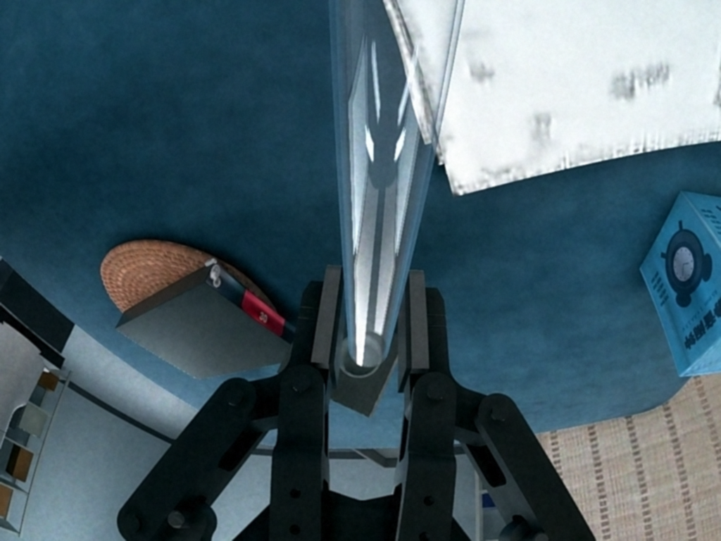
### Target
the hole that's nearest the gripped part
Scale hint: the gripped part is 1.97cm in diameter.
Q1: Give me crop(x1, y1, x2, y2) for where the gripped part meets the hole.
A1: crop(290, 290, 420, 420)
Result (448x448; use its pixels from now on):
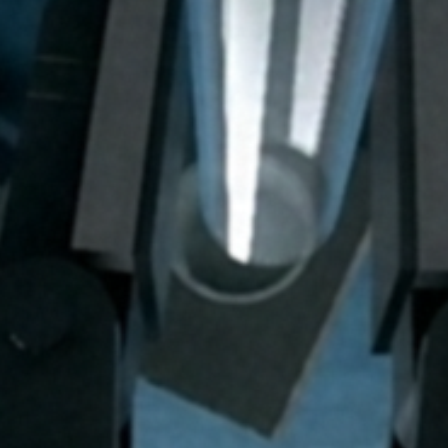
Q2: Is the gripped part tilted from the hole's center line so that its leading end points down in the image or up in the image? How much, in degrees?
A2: 6.9 deg down
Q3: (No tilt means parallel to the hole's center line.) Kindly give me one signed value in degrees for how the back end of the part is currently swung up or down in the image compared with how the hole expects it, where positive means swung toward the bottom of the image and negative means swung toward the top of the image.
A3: -6.9°
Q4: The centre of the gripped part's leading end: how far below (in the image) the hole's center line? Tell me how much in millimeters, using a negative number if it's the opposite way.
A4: -2.2
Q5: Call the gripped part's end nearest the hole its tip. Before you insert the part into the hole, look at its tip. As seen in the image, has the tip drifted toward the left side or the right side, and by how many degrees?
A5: The left side, 4.2 degrees
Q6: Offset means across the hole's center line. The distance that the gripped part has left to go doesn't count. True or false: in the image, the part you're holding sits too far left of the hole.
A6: False
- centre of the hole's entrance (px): (237, 225)
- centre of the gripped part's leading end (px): (270, 201)
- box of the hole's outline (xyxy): [168, 157, 307, 294]
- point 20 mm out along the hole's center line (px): (227, 200)
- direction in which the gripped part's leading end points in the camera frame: [-0.01, 0.49, 0.87]
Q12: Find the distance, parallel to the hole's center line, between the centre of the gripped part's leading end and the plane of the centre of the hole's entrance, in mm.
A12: Unclear from nearly end-on: about 5 to 25 mm. A look from the side would settle it.
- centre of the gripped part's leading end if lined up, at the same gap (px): (234, 216)
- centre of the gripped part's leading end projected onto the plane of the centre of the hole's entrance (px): (272, 211)
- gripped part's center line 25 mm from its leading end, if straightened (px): (261, 164)
